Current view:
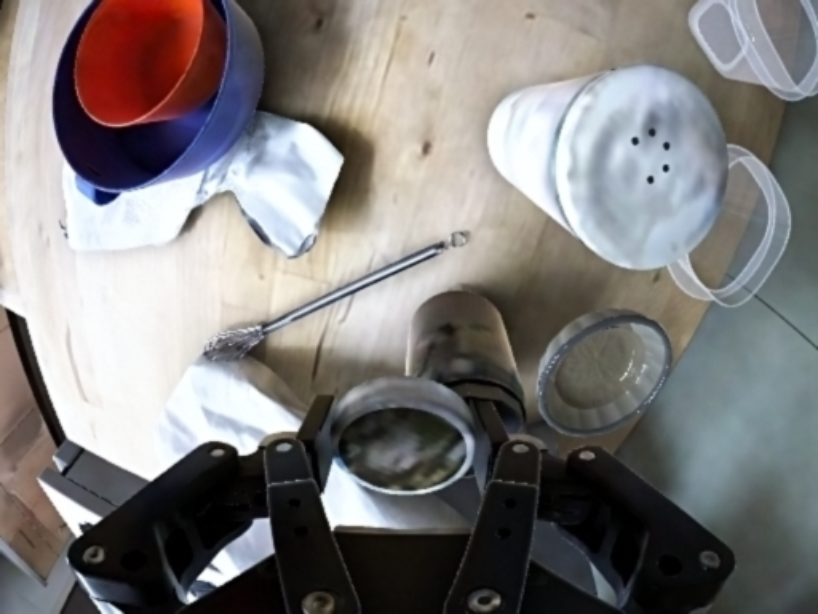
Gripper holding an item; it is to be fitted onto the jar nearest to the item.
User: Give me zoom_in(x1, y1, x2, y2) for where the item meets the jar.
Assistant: zoom_in(210, 130, 670, 590)
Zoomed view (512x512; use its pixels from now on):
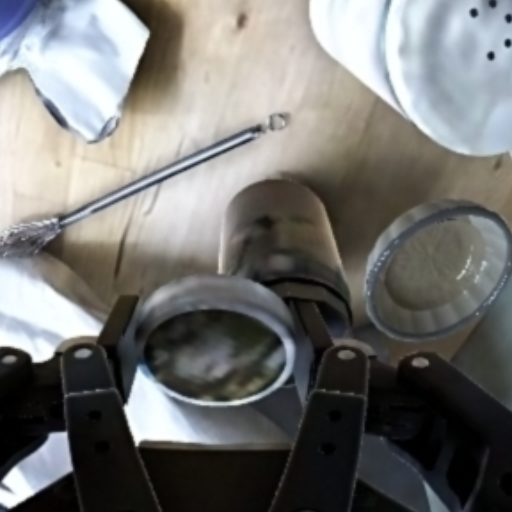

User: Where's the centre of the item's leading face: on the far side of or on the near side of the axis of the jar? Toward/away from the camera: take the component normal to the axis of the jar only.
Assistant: Near side

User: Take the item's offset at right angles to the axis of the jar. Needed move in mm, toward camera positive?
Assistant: -10.7 mm

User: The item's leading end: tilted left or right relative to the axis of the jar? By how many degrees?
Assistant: Left, 1 degree

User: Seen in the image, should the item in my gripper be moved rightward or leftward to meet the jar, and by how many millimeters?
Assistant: Rightward, 25.5 mm

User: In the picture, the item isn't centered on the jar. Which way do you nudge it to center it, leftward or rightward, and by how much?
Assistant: Rightward, 25.5 mm

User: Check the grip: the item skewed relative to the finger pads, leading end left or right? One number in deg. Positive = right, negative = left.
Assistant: 1
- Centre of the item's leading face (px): (215, 334)
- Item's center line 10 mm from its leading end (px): (214, 356)
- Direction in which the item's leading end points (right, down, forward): [0.02, -0.47, 0.88]
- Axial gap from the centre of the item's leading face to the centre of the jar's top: 3.4 mm
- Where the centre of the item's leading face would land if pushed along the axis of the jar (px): (216, 328)
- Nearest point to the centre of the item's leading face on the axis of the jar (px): (289, 353)
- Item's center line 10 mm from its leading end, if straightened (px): (214, 356)
